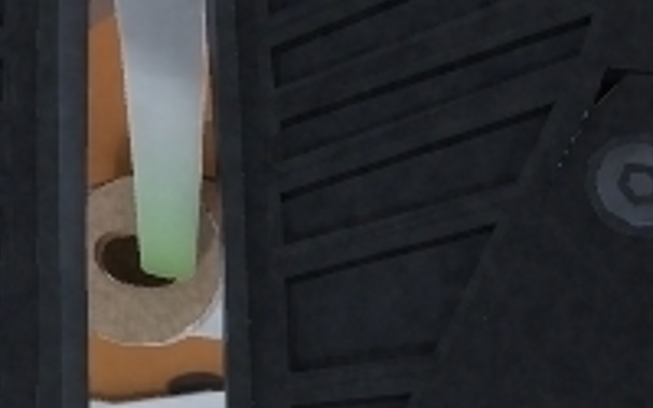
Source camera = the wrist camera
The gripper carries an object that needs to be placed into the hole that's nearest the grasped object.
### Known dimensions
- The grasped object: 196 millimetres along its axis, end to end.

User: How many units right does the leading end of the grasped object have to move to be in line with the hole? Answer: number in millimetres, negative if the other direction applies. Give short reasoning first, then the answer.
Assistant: Leading end at (167, 270), hole at (139, 259)
Gap along the axis ≈ 1.4 mm
Pushed straight in, it lands at (168, 270)
Its miss has a component of 29.6 px right
Scale that way ≈ 6.4 px/mm
Offset = 29.6 / 6.4 = 4.6 mm
=> -4.6
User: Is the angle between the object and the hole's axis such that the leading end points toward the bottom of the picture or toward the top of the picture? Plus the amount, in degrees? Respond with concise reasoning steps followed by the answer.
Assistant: Leading end at (167, 270)
50 mm back along its center line: (163, 200)
If it were straight, that would be at (145, 254)
The difference has a component of 54.1 px toward the top of the picture
At about 7.84 px/mm, that's 54.1 / 7.84 = 6.9 mm
Its rear end leans asin(6.9 / 50) = 8° that way, so its leading end points toward the bottom of the picture
=> down, 8°
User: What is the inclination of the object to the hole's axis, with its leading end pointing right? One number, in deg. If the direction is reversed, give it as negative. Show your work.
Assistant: Leading end at (167, 270)
50 mm back along its center line: (163, 200)
If it were straight, that would be at (145, 254)
The difference has a component of 16.6 px right
At about 7.66 px/mm, that's 16.6 / 7.66 = 2.2 mm
Its rear end leans asin(2.2 / 50) = 3° that way, so its leading end points left
=> -3
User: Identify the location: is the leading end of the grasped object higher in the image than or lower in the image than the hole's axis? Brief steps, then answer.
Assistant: Leading end at (167, 270), hole at (139, 259)
Gap along the axis ≈ 1.4 mm
Pushed straight in, it lands at (168, 270)
Its miss has a component of 11.3 px toward the bottom of the picture
Scale that way ≈ 6.59 px/mm
Offset = 11.3 / 6.59 = 1.7 mm
=> lower
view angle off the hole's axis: 5°
